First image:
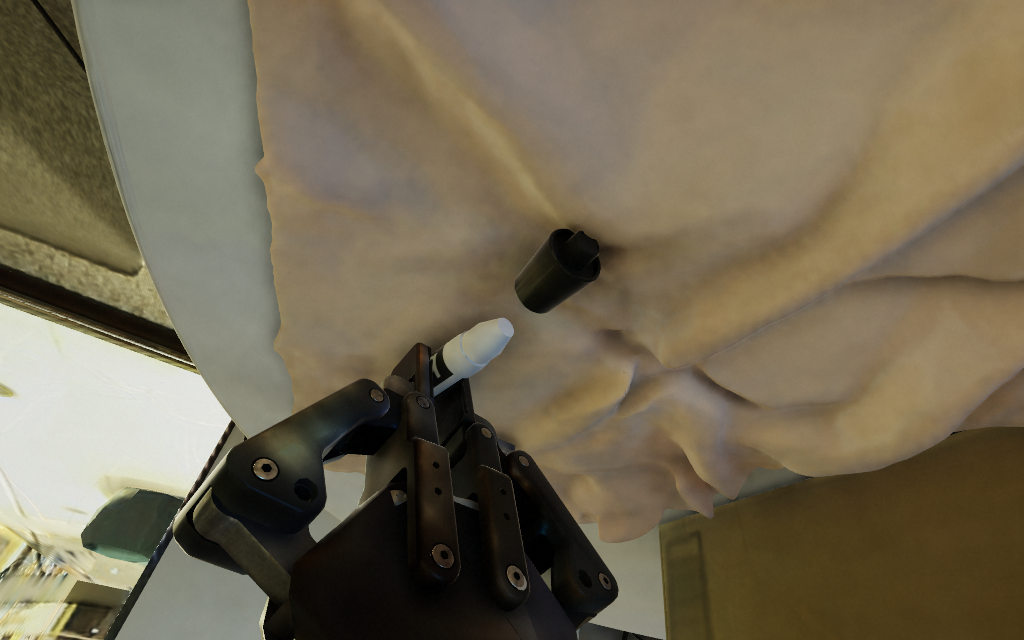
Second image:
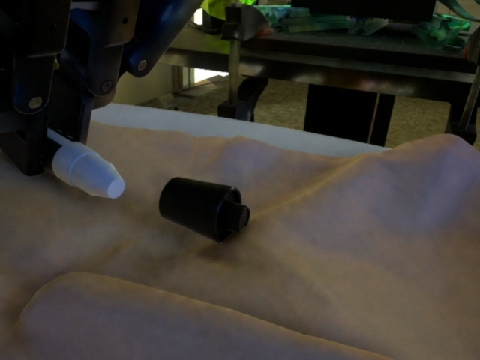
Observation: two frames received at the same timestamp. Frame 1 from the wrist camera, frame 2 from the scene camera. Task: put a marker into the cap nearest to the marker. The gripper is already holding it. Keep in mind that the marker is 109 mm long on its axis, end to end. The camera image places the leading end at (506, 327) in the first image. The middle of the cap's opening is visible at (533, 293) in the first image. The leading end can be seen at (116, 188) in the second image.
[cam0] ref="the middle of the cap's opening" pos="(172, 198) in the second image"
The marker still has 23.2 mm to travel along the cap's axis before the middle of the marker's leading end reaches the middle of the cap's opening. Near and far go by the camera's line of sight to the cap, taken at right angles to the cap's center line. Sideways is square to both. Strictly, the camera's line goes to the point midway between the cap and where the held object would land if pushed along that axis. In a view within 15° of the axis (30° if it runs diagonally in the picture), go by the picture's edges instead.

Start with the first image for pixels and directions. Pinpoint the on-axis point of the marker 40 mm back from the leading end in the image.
(443, 370)
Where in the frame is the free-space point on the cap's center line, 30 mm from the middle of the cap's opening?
(490, 334)
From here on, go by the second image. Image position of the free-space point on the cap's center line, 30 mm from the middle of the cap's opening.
(107, 179)
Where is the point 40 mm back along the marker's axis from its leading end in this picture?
(55, 151)
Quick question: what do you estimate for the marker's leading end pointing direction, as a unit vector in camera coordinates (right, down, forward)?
[0.79, 0.38, -0.47]
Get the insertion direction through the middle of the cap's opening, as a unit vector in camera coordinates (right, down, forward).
[0.89, 0.23, -0.38]
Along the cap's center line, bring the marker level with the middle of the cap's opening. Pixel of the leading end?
(167, 204)
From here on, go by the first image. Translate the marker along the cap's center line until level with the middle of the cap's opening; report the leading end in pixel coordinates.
(541, 294)
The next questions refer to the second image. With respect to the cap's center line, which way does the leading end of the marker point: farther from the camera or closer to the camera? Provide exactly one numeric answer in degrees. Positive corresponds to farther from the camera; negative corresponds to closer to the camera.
-4.9
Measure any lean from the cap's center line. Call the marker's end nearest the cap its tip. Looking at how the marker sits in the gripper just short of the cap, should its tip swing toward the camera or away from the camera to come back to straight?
Its tip should swing 4.9° away from the camera.
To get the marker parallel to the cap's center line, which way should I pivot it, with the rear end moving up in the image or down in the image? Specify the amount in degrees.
Down, 10.6 deg
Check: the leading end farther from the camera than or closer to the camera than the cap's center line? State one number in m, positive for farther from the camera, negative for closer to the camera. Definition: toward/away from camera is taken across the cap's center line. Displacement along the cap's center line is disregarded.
-0.002
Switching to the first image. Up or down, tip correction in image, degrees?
Up 6.2°
